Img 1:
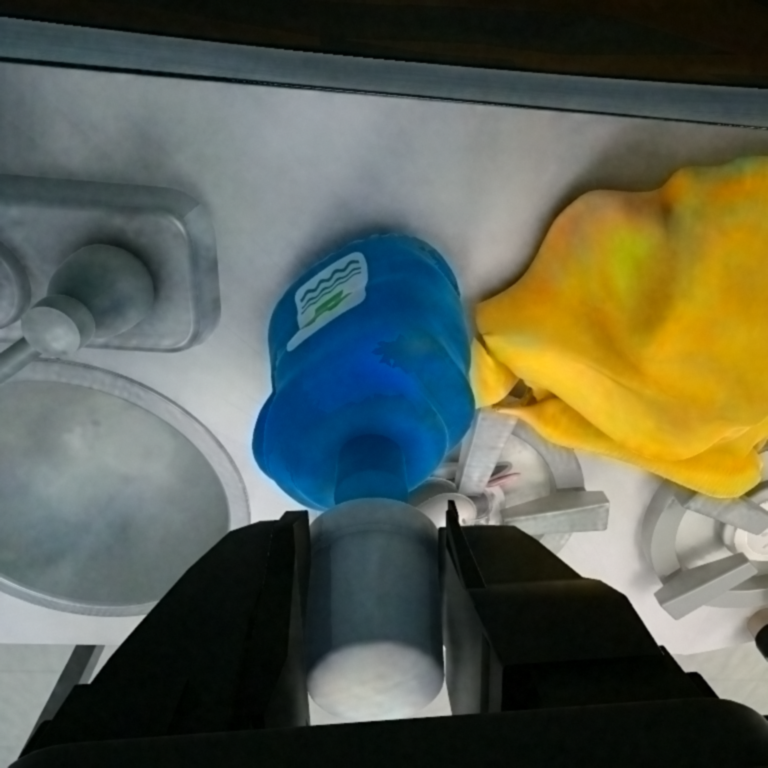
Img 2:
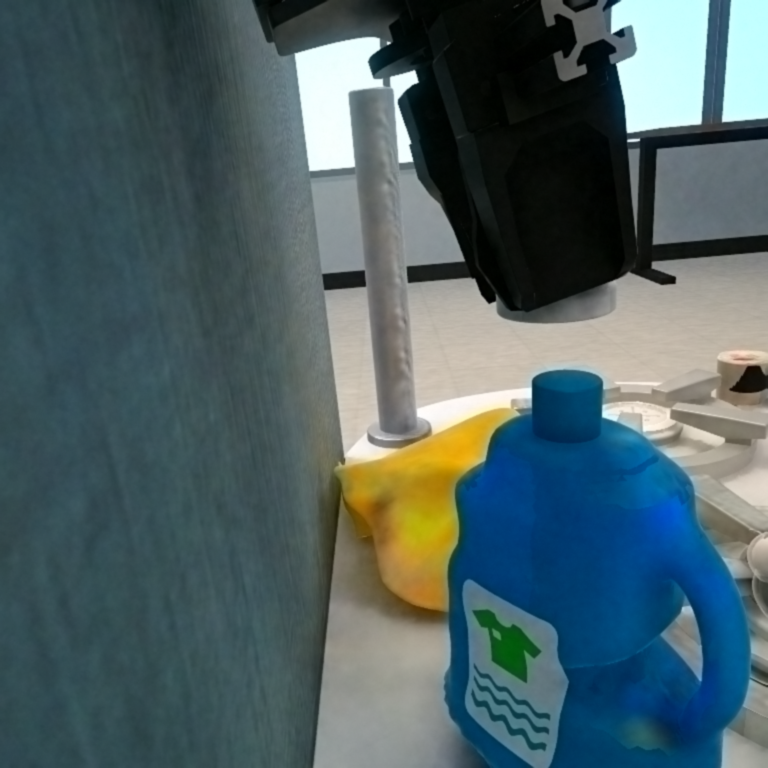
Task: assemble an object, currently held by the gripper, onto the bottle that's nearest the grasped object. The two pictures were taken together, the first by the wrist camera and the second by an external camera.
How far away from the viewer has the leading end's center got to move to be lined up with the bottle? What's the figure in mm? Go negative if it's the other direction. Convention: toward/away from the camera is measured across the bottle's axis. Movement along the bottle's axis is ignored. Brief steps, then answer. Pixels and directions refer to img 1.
Img 1: leading end at [371, 550], bottle at [371, 499]
Img 2: leading end at [555, 310], bottle at [566, 379]
Let g be the gap along the axis, d the offset away from img 1's camera, and s the offset to the right in img 1
s ≈ -0.2 mm
In img 1 it looks 8.7 mm out along the axis: 0.67 g + 0.74 d = 8.7
In img 2 it looks 14.9 mm out along the axis: 0.95 g + 0.11 d + 0.3 s = 14.9
Solving: g = 16.1 mm, d = -2.8 mm
Answer: +2.8

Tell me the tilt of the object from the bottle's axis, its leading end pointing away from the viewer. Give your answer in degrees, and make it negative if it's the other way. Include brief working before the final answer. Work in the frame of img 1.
Leading end at [371, 550]
20 mm back along its center line: [374, 658]
If it were straight, that would be at [374, 659]
The difference has a component of 1.1 px toward the viewer
At about 4.29 px/mm, that's 1.1 / 4.29 = 0.3 mm
Its rear end leans asin(0.3 / 20) = 1° that way, so its leading end points away from the viewer
Answer: +1
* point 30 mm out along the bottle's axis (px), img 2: [567, 243]
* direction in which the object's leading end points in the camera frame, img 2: [0.10, 0.95, 0.31]
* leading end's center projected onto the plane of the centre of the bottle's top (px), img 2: [555, 380]
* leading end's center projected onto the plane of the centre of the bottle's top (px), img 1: [370, 489]

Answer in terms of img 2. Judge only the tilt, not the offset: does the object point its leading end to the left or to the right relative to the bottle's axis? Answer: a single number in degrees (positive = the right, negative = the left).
+1
